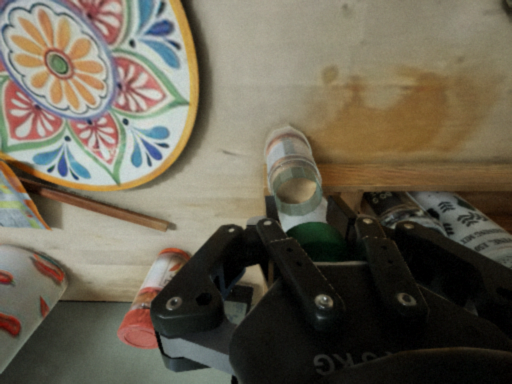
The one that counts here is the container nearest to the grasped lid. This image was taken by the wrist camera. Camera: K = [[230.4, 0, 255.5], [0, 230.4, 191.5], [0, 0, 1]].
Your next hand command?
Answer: Shift the grasped lid 14.0 mm toward the viewer. Then push it straight on.
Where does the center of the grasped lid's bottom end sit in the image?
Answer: (310, 246)
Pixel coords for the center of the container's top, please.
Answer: (297, 197)
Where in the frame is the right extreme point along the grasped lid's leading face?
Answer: (343, 239)
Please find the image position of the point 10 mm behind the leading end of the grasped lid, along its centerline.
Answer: (313, 259)
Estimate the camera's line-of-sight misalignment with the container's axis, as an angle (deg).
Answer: 35
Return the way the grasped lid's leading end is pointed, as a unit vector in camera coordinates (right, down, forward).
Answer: [0.01, -0.55, 0.84]
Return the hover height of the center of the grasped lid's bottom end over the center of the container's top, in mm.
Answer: 33.5
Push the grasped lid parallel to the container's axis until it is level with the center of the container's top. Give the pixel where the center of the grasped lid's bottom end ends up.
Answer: (301, 212)
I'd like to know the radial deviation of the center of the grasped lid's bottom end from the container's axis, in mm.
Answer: 14.0
